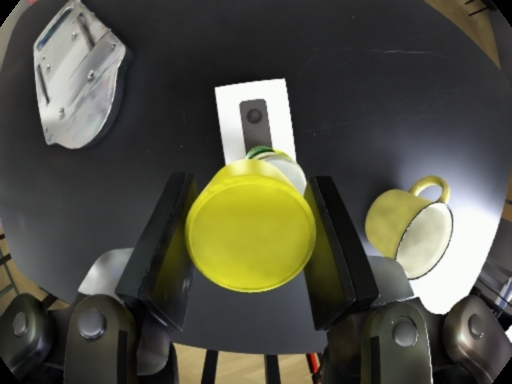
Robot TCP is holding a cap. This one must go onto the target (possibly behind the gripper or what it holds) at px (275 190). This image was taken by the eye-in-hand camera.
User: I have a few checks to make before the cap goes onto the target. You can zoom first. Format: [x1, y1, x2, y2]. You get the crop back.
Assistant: [130, 90, 340, 300]
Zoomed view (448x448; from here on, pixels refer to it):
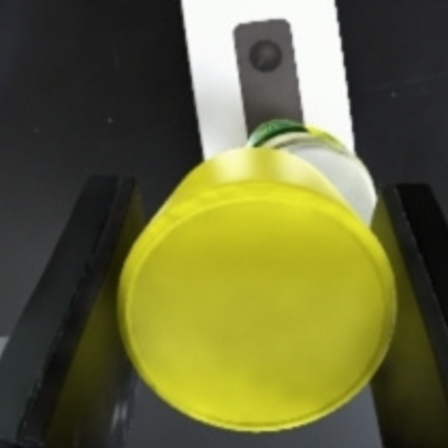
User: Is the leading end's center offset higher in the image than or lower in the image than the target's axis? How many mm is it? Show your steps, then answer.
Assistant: Leading end at [255, 240], target at [311, 214]
Gap along the axis ≈ 8.1 mm
Pushed straight on, it lands at [255, 227]
Its miss has a component of 13.1 px down in the image
Scale that way ≈ 5.41 px/mm
Offset = 13.1 / 5.41 = 2.4 mm
So: Lower, 2.4 mm
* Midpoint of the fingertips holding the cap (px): [257, 232]
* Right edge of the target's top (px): [378, 213]
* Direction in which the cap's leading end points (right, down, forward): [-0.04, -0.26, 0.97]
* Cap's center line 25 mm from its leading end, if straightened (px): [254, 304]
